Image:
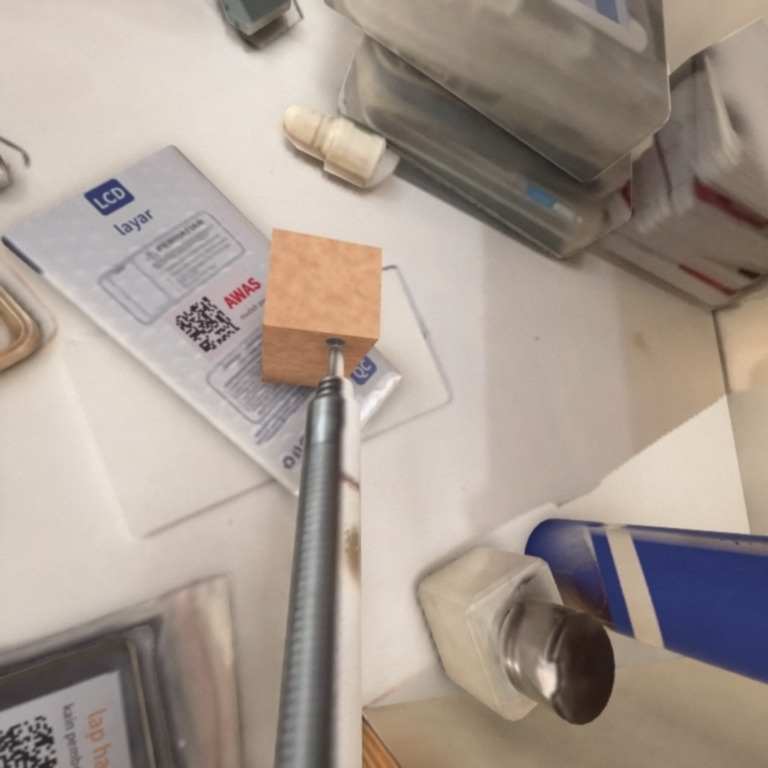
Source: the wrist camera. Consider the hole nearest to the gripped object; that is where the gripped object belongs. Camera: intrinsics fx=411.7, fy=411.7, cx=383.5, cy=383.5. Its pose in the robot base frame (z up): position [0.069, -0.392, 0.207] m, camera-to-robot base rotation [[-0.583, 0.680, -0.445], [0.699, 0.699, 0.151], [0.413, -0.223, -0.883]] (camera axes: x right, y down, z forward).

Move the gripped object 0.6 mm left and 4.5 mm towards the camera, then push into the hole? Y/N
No. Swing the gripped object's rear end 24° away from the camera, pivoting on its leading end. Then make that move, and guide it straight in.
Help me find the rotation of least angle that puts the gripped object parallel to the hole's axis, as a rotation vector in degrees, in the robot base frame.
[-14, 18, 7]
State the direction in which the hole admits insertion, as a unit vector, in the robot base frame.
[-0.78, -0.62, 0.00]
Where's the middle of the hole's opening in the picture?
(335, 341)
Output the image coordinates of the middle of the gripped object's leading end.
(336, 349)
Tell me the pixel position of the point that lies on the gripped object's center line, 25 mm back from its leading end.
(334, 406)
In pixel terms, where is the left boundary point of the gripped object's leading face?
(329, 348)
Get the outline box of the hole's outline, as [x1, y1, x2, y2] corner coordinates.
[325, 338, 345, 345]
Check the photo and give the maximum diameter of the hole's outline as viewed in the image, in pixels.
20
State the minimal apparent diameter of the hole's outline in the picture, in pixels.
7
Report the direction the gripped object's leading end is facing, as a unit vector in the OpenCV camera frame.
[-0.04, -0.79, 0.62]
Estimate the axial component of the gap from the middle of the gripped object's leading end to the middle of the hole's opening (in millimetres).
1.1
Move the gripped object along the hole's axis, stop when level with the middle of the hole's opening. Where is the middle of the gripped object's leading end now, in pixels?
(336, 346)
